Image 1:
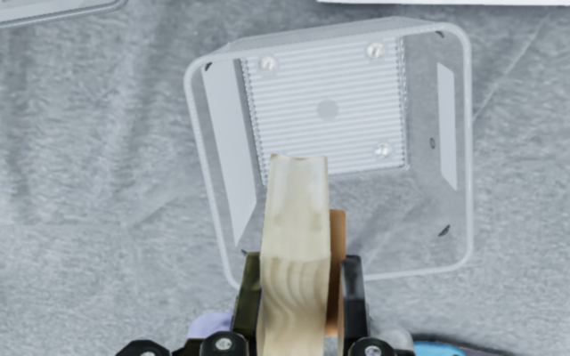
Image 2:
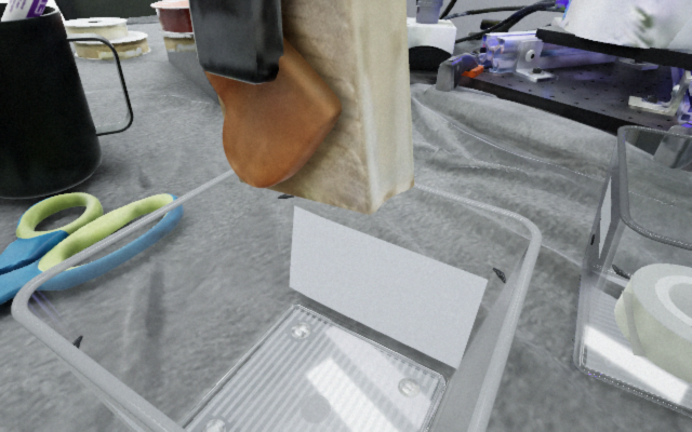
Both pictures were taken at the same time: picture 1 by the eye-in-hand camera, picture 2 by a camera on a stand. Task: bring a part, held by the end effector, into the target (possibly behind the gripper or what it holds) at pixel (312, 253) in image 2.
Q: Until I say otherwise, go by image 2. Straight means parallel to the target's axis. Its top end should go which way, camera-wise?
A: Toward the camera.
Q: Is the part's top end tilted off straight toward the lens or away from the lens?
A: Away from the lens, 9 degrees.
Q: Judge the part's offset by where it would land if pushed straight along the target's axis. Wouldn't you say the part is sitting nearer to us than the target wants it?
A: No
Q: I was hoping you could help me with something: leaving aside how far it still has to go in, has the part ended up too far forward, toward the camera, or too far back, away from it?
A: back
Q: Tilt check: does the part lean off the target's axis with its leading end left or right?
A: Right
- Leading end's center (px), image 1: (297, 209)
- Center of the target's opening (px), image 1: (337, 172)
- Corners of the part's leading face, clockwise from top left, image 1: (270, 152), (327, 154), (320, 259), (270, 257)
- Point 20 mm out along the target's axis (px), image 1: (341, 196)
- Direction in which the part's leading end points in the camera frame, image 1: [0.04, -0.60, 0.80]
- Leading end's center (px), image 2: (320, 184)
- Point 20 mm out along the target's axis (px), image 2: (310, 187)
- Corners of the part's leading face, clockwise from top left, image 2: (238, 183), (286, 163), (416, 186), (370, 216)
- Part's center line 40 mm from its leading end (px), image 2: (296, 29)
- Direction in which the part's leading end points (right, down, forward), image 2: [0.11, 0.89, 0.43]
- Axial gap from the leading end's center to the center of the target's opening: 1.00 cm
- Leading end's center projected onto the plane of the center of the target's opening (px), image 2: (320, 214)
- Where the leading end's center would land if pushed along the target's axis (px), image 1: (297, 197)
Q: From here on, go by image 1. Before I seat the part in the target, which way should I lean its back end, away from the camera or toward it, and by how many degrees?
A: Toward the camera, by 12 degrees.
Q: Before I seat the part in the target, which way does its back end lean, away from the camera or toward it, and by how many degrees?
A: Away from the camera, by 12 degrees.
